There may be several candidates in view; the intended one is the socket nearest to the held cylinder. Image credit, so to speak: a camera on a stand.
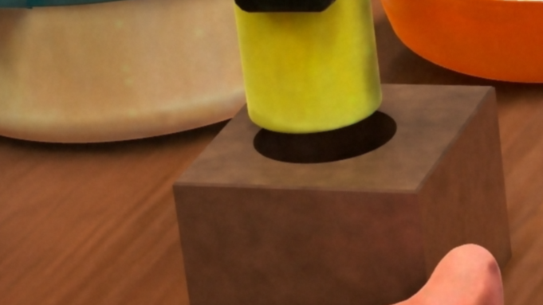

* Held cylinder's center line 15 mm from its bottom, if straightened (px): x=307, y=45
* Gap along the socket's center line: 4.6 mm
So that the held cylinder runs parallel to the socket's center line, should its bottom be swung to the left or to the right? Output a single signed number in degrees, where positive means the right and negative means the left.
0
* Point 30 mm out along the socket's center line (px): x=309, y=7
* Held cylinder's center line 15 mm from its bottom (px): x=307, y=45
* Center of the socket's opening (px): x=324, y=134
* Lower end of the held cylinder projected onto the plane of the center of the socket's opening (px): x=317, y=126
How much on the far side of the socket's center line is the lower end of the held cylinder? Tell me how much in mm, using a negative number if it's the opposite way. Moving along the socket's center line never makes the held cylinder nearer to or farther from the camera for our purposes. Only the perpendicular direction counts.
5.0
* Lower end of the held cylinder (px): x=315, y=107
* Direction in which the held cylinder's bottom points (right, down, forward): [0.12, 0.92, 0.39]
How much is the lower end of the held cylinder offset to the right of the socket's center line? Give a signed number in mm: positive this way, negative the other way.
-1.3
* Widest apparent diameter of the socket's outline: 144 px
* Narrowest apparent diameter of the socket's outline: 55 px
